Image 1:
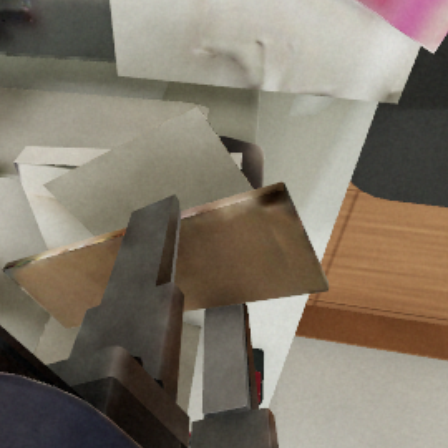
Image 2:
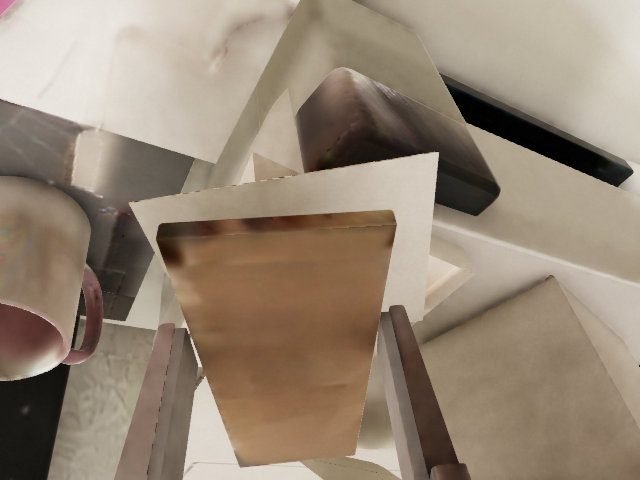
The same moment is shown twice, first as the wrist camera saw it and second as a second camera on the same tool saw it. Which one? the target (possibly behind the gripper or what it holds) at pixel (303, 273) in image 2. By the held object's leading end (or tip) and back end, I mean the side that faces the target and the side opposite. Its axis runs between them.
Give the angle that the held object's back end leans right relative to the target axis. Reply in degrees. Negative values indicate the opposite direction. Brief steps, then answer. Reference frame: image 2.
Leading end at [292, 368]
10 mm back along its center line: [293, 396]
If it were straight, that would be at [295, 397]
The difference has a component of 1.8 px left
At about 3.2 px/mm, that's 1.8 / 3.2 = 0.6 mm
Its back end leans asin(0.6 / 10) = 3° that way, so its leading end points right
Answer: -3
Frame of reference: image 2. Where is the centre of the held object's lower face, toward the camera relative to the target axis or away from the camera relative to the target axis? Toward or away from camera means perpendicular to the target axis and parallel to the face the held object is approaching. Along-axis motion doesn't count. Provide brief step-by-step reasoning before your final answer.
Image 2: leading end at [292, 368], target at [303, 273]
Image 1: leading end at [150, 270], target at [168, 218]
Let g be the gap along the axis, d the offset away from image 2's camera, and s the offset to the right in image 2
s ≈ -8.3 mm
In image 2 it looks 30.2 mm out along the axis: 0.79 g + 0.62 d + 0.02 s = 30.2
In image 1 it looks -1.4 mm across the axis (right is positive): -0.74 d + 0.67 s = -1.4
Solving: g = 42.9 mm, d = -5.6 mm
Answer: toward
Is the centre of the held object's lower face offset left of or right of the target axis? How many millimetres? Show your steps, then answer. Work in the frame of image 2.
Leading end at [292, 368], target at [303, 273]
Gap along the axis ≈ 42.9 mm
Pushed straight on, it lands at [281, 266]
Its miss has a component of 21.5 px left
Scale that way ≈ 2.59 px/mm
Offset = 21.5 / 2.59 = 8.3 mm
Answer: left, 8.3 mm
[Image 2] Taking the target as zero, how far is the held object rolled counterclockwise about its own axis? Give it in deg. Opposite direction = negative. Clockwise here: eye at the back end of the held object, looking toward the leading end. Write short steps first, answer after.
Across its leading end, its midline runs from [210, 374] to [373, 362]
Matched to the target, that would run from [211, 377] to [373, 358]
So it's rolled about 5° clockwise
Answer: -5
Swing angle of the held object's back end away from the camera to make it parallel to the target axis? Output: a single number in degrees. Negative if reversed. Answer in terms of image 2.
1
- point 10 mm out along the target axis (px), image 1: [164, 232]
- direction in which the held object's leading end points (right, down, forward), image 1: [0.20, -0.61, 0.76]
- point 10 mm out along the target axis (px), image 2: [306, 293]
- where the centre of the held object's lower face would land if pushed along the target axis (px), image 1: [169, 205]
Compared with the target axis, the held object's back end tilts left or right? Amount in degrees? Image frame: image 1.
left, 1°
